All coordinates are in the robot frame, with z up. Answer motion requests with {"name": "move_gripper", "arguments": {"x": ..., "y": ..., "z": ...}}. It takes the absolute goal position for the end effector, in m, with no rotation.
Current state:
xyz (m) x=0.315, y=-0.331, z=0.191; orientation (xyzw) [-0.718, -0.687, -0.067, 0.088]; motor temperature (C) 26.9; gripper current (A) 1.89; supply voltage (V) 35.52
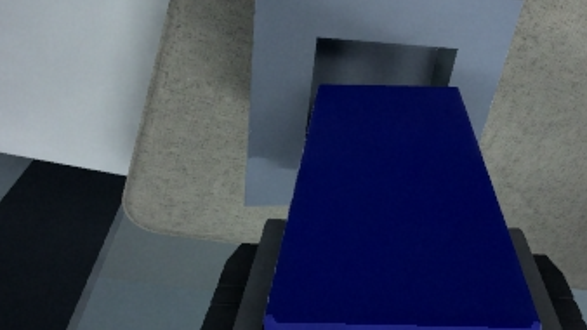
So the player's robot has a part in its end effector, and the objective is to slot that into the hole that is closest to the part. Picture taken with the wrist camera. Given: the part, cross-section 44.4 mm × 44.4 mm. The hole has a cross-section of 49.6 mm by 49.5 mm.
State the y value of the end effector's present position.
-0.331
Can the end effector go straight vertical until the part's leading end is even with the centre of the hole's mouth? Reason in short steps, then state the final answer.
Now at x=0.315, y=-0.331, z=0.191
Move by x=0.000, y=0.000, z=-0.012
x: 0.315 + 0.000 = 0.315
y: -0.331 + 0.000 = -0.331
z: 0.191 - 0.012 = 0.179
=> {"name": "move_gripper", "arguments": {"x": 0.315, "y": -0.331, "z": 0.179}}
